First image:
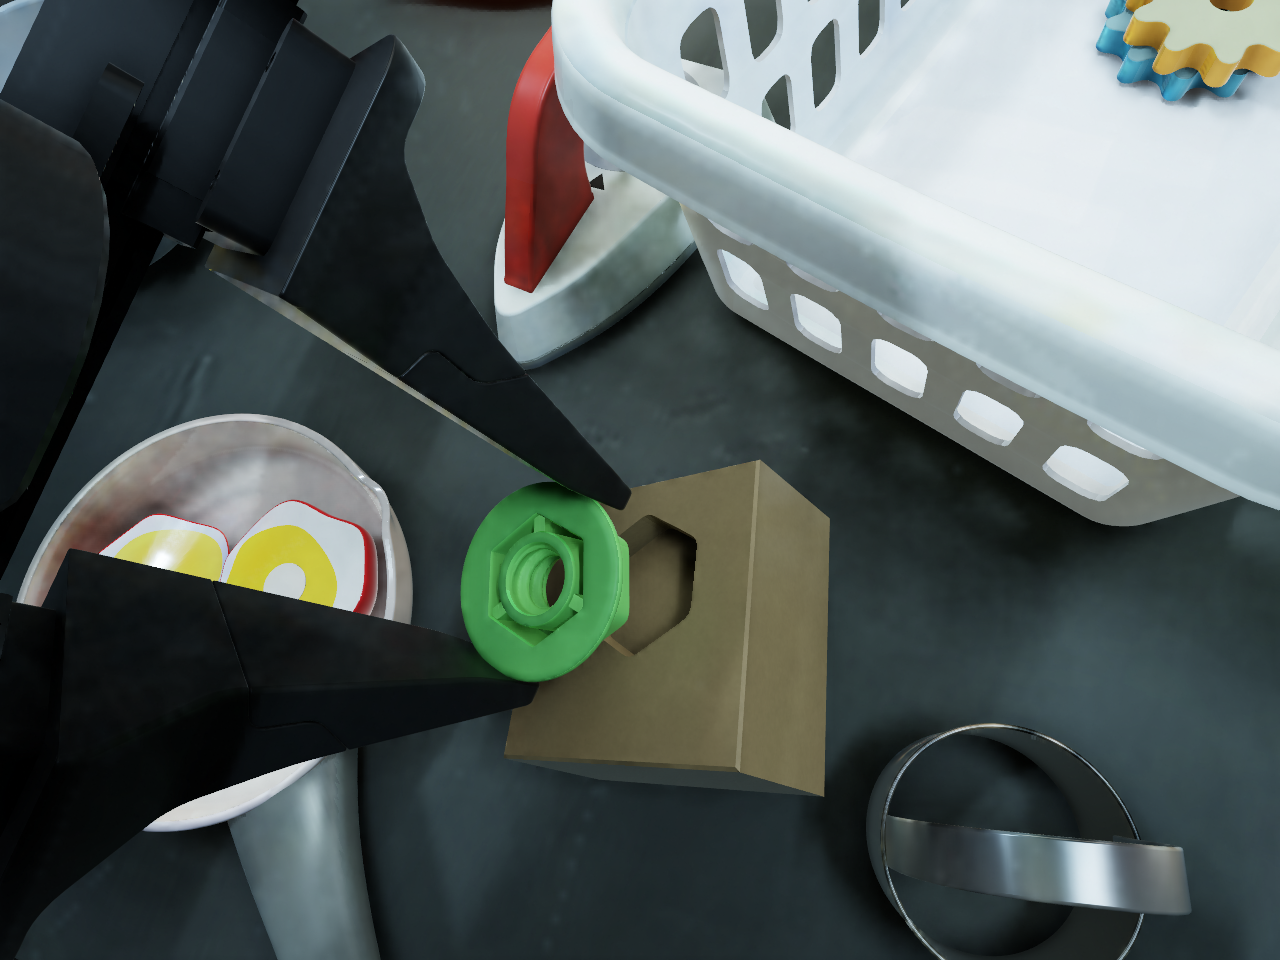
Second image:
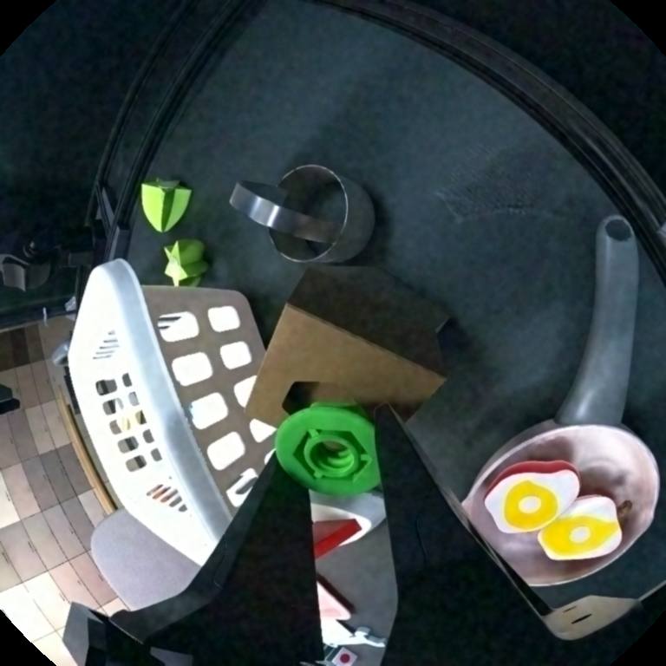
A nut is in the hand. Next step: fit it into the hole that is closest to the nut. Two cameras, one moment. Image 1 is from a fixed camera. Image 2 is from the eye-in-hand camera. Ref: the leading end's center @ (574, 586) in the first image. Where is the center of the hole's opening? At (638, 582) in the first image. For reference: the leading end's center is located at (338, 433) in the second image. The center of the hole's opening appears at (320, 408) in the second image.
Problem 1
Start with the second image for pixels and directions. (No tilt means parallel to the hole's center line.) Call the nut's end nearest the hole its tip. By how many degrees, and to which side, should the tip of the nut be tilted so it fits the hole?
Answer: 4° to the left
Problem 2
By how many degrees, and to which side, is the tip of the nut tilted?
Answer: 4° to the right
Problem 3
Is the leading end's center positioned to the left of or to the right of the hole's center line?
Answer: Right
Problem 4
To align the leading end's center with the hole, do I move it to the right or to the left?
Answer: Left
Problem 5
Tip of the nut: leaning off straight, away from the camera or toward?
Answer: Away
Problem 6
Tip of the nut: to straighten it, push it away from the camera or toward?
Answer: Toward
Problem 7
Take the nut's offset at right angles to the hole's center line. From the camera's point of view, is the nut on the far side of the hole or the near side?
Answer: The near side
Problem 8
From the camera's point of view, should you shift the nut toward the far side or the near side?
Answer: The far side
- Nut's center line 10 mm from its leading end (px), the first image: (541, 579)
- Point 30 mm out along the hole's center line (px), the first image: (527, 524)
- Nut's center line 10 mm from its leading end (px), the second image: (332, 453)
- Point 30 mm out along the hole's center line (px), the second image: (302, 484)
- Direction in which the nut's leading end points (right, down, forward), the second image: [0.17, -0.31, 0.94]
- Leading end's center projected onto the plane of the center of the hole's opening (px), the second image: (342, 410)
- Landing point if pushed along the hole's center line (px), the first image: (610, 603)
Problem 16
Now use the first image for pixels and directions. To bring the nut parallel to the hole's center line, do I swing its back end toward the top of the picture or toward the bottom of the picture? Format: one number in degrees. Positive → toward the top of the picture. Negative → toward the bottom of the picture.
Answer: 8
